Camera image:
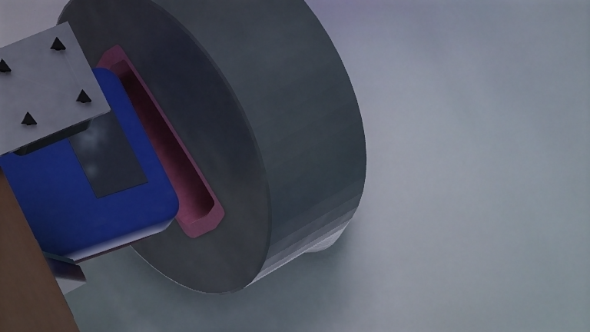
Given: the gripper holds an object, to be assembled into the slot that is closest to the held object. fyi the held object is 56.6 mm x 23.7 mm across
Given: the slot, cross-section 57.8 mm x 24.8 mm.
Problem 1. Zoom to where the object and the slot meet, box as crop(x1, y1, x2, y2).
crop(0, 0, 320, 320)
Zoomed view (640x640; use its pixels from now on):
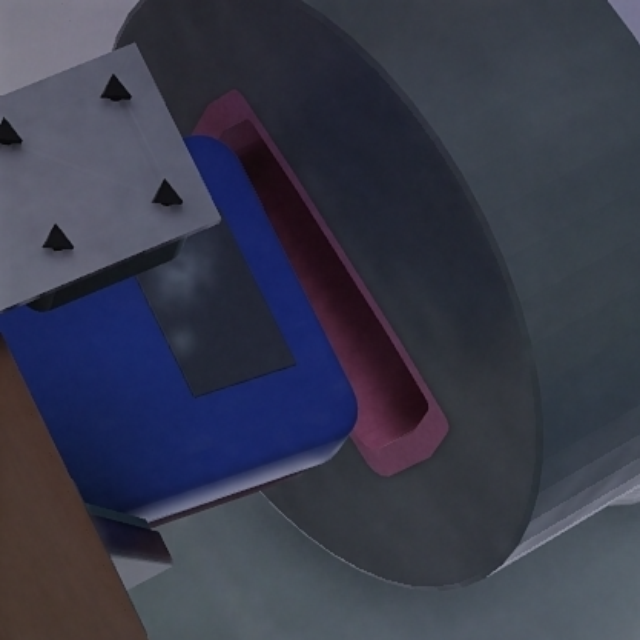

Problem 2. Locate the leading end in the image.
(272, 301)

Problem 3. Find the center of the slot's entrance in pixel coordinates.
(310, 287)

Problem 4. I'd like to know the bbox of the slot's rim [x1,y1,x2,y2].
[202, 118, 425, 449]

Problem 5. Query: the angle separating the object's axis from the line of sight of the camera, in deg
54°

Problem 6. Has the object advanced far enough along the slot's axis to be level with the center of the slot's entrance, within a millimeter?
No

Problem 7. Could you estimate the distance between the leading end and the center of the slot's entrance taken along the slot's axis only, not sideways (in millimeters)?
9.9 mm

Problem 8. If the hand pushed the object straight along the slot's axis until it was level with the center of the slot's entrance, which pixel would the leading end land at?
(319, 276)

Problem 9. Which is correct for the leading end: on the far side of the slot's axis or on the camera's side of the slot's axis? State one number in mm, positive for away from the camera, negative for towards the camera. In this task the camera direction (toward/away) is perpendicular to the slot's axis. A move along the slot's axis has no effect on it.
-4.1

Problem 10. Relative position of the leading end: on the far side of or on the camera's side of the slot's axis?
Camera's side

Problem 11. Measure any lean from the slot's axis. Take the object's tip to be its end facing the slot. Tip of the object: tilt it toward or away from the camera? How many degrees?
Toward, 6°

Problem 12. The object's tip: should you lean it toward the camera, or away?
toward

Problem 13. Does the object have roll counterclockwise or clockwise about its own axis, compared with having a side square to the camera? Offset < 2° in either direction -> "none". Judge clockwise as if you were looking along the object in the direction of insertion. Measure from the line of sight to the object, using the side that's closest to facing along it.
Counterclockwise

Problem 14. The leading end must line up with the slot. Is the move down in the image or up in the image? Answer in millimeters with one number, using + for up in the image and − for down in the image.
-0.9

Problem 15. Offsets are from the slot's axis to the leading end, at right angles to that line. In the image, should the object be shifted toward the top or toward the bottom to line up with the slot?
Toward the bottom

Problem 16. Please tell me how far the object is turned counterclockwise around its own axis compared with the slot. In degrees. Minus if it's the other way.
1

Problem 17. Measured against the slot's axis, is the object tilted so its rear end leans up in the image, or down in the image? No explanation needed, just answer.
Up

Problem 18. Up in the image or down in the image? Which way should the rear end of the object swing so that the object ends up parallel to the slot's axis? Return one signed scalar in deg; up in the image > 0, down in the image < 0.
-9

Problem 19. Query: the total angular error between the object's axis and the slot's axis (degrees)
10°
